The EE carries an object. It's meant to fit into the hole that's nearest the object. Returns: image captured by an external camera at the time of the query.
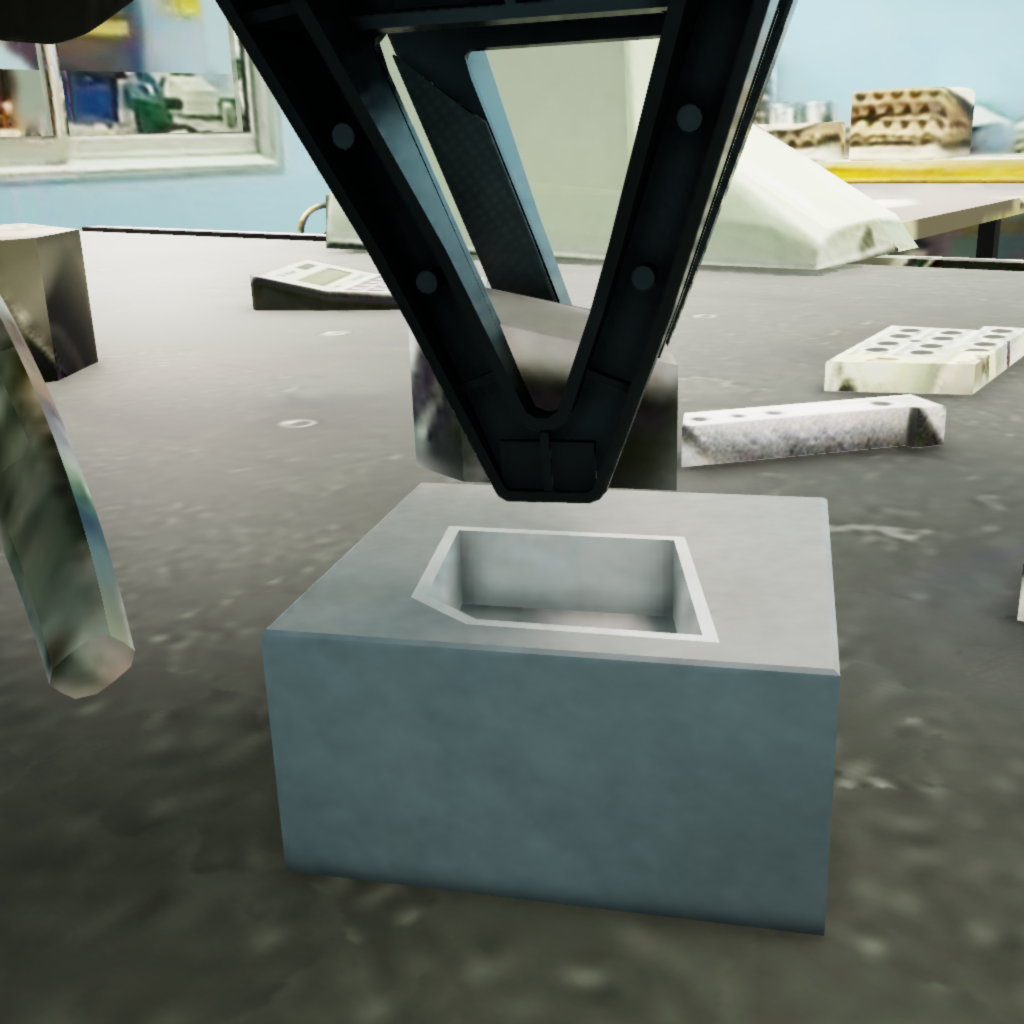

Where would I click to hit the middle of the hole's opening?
[565, 576]
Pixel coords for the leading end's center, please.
[548, 451]
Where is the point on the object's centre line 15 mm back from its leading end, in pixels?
[546, 347]
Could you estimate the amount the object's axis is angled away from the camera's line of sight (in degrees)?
74.8
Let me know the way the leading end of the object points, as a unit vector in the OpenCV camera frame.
[0.03, 0.95, 0.31]
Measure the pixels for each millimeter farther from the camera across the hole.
2.5
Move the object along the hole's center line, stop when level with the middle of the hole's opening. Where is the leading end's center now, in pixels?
[551, 574]
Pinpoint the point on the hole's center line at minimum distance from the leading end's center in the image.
[563, 453]
